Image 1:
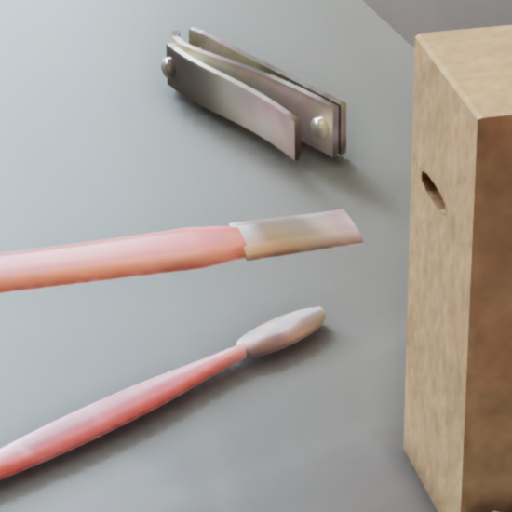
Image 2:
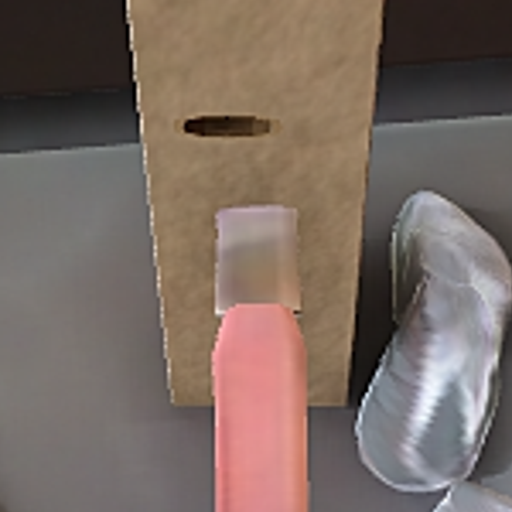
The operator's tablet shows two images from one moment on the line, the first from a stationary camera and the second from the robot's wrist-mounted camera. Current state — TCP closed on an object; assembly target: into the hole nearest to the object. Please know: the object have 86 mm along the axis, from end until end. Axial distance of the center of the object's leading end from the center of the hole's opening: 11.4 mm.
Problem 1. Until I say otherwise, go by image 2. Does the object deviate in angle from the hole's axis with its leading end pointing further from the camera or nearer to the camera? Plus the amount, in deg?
0°
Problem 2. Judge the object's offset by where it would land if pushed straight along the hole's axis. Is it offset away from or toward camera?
Away
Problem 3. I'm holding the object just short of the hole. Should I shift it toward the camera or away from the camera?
I should shift it toward the camera.
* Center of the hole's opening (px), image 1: [433, 192]
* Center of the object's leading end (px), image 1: [352, 226]
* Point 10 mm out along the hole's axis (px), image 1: [356, 200]
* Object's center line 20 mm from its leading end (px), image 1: [193, 247]
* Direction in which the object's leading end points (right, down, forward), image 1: [0.93, -0.13, 0.34]
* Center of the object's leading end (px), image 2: [257, 212]
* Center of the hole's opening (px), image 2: [227, 126]
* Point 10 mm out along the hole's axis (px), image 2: [225, 189]
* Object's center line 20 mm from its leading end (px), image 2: [259, 353]
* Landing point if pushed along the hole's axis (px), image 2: [258, 140]
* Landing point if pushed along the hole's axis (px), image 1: [440, 215]
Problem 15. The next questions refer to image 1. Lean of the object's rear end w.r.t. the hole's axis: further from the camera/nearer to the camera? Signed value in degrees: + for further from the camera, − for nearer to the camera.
-1
